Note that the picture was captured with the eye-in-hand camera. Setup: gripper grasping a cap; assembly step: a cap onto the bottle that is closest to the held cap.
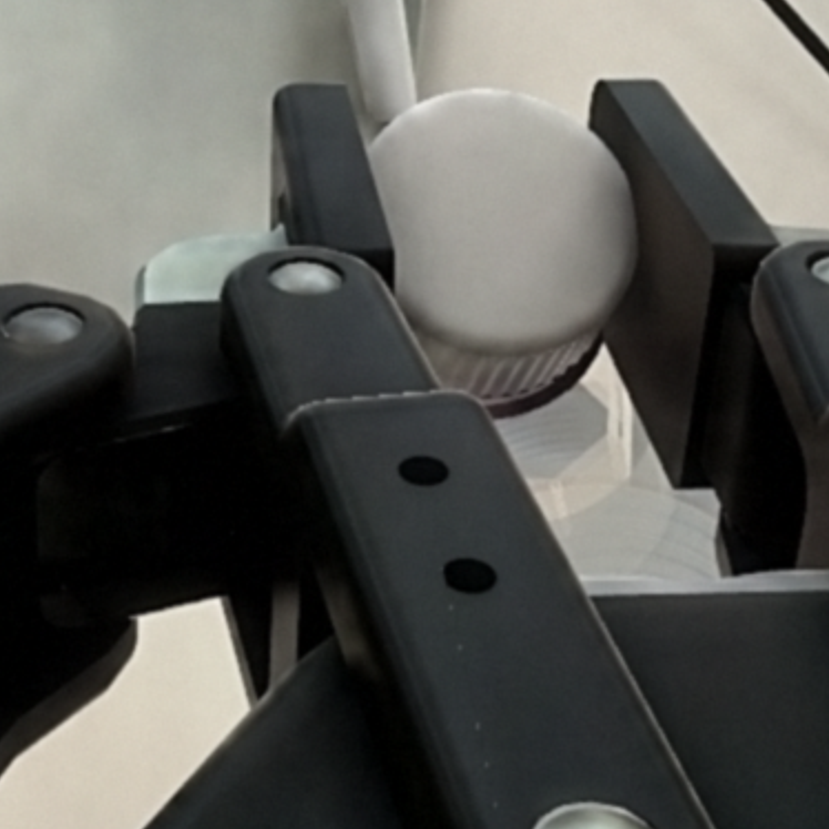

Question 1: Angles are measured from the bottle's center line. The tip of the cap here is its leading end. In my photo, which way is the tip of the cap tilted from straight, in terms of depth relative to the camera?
Away from the camera
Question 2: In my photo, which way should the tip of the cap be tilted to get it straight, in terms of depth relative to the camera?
Toward the camera
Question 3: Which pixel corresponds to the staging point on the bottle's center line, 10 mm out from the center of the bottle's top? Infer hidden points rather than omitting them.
[510, 354]
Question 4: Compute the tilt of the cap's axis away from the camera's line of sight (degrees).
25°
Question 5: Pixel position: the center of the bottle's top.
[522, 397]
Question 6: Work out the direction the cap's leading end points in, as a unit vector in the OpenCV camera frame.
[-0.08, 0.44, 0.90]
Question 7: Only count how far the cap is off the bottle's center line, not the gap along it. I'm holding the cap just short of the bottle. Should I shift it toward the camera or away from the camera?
I should shift it toward the camera.
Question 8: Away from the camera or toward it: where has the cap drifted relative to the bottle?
Away from it
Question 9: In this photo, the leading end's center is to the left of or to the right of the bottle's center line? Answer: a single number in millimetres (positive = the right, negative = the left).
-2.4
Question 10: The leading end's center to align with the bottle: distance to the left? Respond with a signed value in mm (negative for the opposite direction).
-2.4
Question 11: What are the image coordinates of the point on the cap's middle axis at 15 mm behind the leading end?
[494, 220]
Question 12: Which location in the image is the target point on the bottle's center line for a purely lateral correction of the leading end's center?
[500, 316]
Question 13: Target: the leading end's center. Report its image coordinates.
[465, 286]
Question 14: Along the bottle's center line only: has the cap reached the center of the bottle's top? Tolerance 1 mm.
No
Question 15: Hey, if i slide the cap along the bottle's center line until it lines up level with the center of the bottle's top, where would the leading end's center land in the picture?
[489, 368]
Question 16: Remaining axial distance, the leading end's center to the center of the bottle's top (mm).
18.1 mm
